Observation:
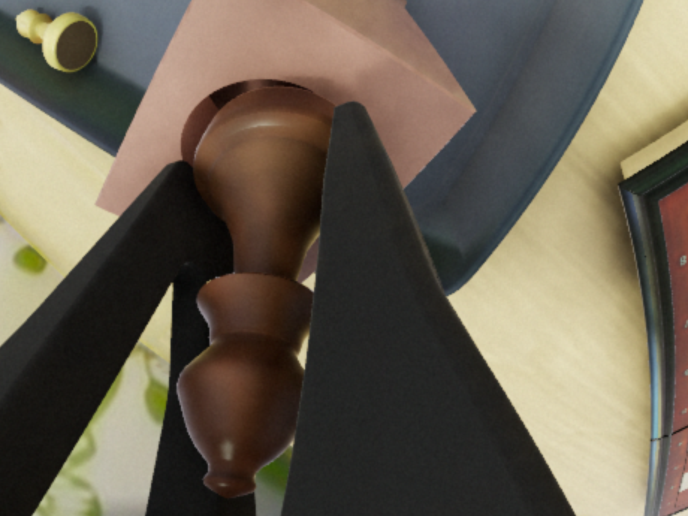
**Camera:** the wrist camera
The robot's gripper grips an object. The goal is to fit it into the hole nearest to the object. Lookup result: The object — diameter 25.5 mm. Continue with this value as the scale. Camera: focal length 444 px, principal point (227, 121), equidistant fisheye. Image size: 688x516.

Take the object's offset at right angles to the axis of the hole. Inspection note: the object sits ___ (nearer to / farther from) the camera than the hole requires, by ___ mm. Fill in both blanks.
Nearer to, 3.4 mm

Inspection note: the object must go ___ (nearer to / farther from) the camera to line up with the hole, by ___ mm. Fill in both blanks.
Farther from, 3.4 mm

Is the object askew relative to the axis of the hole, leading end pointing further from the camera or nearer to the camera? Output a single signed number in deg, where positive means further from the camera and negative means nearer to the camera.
-1

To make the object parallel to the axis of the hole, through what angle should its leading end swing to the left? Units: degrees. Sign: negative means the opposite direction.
4
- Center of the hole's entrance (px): (264, 154)
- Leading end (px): (282, 150)
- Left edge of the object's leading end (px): (206, 144)
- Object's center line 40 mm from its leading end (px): (244, 403)
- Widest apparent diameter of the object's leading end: 154 px
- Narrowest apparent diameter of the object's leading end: 121 px
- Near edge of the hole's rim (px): (265, 78)
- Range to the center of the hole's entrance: 7.4 cm
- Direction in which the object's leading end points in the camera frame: [0.18, -0.57, 0.80]
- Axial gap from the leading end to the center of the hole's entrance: 3.2 mm
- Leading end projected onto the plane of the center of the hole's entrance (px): (282, 138)
